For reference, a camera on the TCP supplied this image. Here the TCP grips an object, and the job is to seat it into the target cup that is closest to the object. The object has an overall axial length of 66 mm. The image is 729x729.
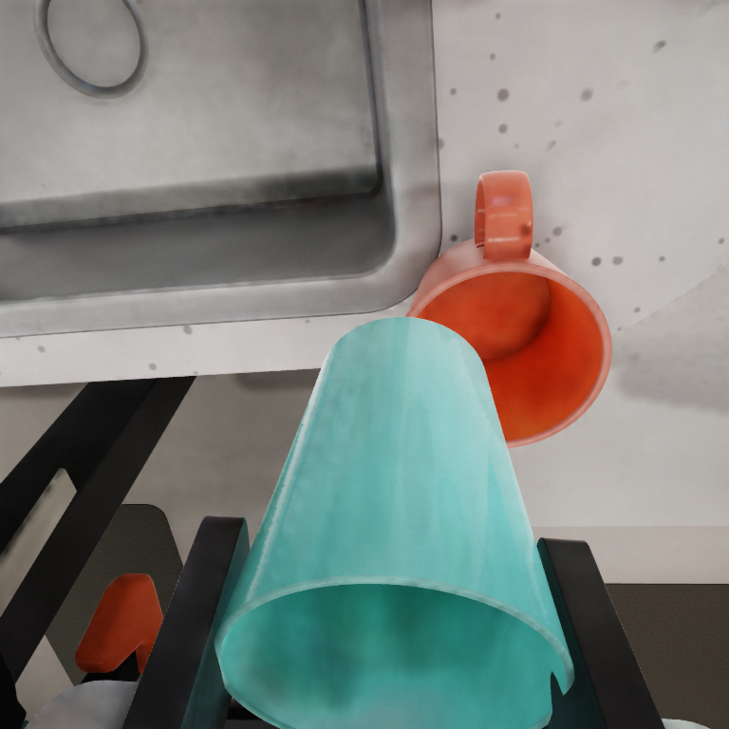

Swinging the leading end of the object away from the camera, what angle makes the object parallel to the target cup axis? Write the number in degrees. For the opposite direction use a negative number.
6
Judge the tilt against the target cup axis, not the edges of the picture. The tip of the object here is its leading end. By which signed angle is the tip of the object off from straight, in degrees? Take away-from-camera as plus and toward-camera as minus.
-6°
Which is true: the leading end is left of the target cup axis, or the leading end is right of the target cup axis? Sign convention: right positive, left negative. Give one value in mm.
-24
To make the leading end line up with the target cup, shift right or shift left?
right
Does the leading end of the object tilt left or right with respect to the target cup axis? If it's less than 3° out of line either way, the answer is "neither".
neither
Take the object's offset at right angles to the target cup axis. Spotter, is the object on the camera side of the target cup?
Yes
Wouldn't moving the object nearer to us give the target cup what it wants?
No
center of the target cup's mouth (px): (500, 365)
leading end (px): (402, 384)
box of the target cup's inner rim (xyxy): [401, 272, 603, 444]
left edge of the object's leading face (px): (322, 391)
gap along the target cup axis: 29 mm
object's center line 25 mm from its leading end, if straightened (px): (399, 455)
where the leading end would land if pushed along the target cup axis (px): (405, 326)
